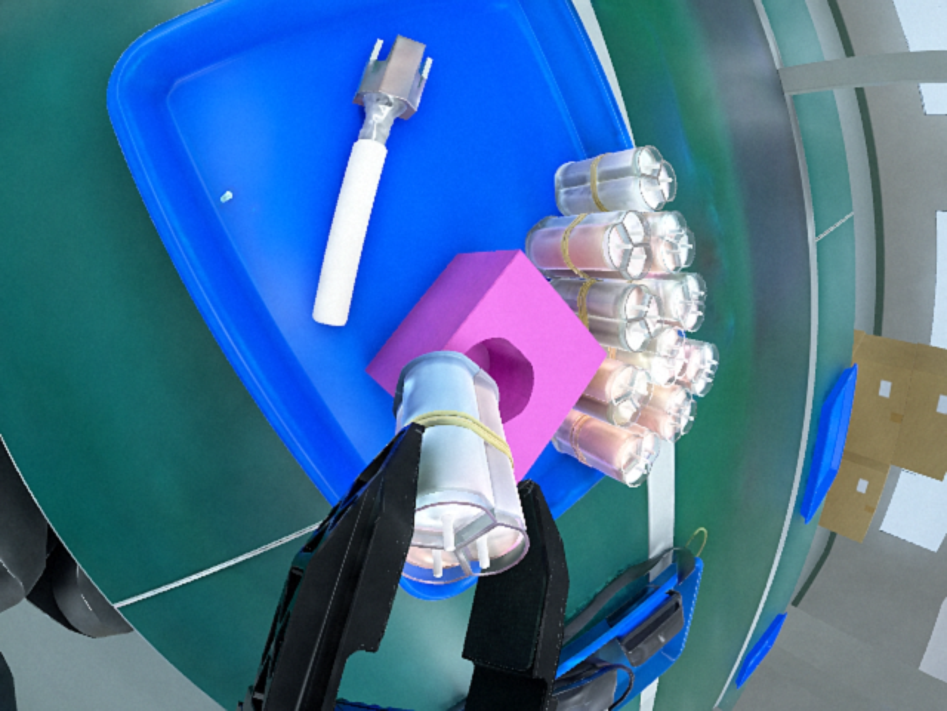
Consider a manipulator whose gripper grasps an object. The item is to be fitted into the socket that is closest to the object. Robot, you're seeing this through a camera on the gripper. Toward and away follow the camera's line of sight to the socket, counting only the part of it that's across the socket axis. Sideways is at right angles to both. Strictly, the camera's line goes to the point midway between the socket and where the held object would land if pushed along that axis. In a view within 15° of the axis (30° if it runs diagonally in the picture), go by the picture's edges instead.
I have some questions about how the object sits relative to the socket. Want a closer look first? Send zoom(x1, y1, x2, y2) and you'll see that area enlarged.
zoom(210, 170, 720, 680)
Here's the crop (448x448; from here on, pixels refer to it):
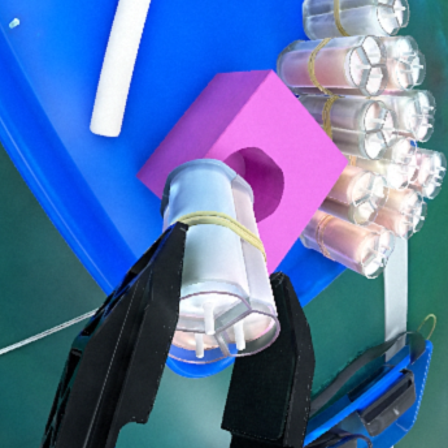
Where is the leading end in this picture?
[205, 200]
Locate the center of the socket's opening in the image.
[249, 189]
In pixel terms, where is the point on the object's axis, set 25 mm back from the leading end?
[208, 241]
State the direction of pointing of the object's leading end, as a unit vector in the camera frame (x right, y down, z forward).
[-0.10, -0.48, 0.87]
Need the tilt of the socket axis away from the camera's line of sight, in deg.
34
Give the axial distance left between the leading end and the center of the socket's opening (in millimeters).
9
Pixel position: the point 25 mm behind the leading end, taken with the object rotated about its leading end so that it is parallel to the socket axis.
[235, 220]
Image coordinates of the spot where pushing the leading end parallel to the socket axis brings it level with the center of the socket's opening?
[196, 194]
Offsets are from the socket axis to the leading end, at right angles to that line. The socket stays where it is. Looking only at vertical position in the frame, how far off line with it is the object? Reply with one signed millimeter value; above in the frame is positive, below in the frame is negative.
-13 mm
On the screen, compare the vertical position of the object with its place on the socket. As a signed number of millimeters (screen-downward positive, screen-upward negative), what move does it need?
-13 mm
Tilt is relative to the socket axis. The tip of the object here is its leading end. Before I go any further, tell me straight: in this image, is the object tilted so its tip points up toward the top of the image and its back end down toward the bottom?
Yes
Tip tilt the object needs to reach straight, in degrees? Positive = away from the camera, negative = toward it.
-9°
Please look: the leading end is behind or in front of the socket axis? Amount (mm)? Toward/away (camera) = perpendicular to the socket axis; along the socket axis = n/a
22 mm in front
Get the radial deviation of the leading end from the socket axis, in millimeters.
26
